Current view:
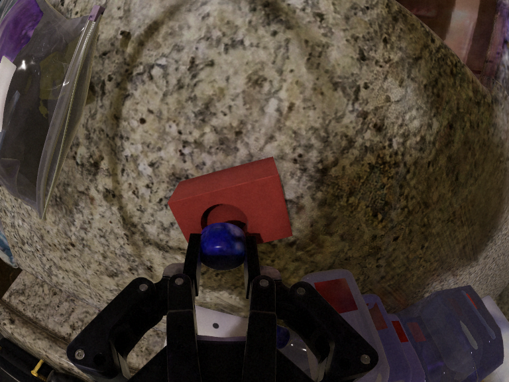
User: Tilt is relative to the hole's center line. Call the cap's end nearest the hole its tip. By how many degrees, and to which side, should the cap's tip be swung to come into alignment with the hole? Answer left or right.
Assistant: 4.2 degrees, right
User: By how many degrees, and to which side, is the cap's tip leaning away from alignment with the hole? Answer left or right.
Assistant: 4.2 degrees, left
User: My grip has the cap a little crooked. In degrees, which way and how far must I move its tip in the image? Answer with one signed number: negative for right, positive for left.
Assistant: -4.2°
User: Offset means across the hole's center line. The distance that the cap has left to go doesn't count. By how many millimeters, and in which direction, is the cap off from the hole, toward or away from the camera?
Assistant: 3.6 mm away from the camera
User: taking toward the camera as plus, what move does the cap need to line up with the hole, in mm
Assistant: +3.6 mm
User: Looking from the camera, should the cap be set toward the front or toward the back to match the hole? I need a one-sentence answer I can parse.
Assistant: It should be set toward the front.
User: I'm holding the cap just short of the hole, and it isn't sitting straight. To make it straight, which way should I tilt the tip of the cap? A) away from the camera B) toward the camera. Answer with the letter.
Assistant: A
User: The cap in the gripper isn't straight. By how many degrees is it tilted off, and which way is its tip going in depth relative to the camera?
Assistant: 13.3°, tip toward the camera
